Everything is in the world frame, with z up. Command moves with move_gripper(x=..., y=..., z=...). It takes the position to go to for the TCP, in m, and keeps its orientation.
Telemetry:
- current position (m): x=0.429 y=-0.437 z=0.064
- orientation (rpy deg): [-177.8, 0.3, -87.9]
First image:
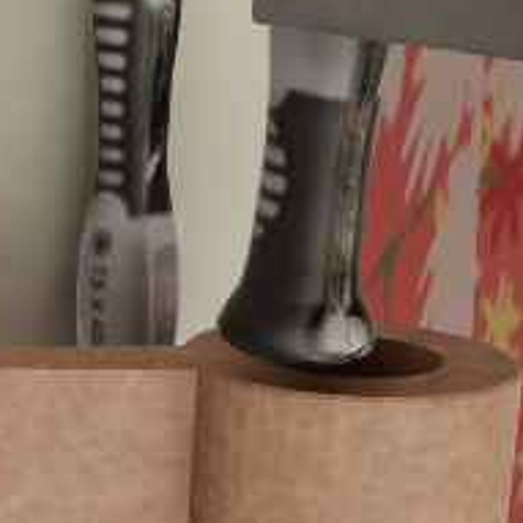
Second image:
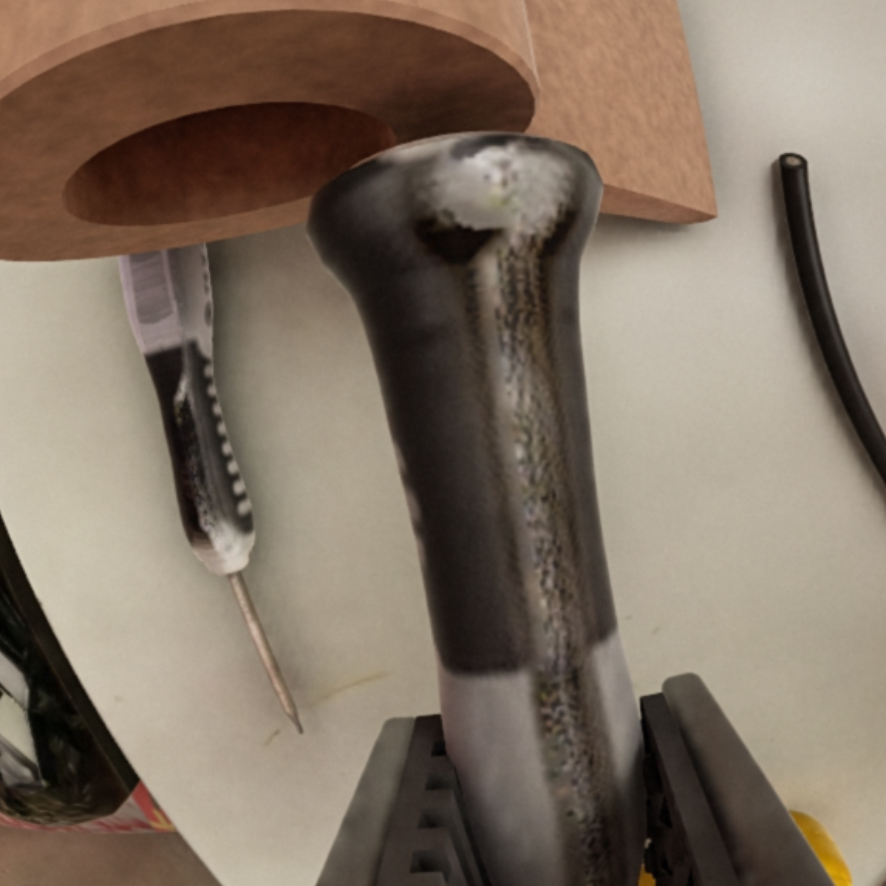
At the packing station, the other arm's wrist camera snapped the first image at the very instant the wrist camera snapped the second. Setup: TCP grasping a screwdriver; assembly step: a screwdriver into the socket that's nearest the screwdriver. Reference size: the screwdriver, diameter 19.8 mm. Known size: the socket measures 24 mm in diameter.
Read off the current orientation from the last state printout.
[-177.8, 0.3, -87.9]

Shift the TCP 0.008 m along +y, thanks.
move_gripper(x=0.429, y=-0.429, z=0.064)
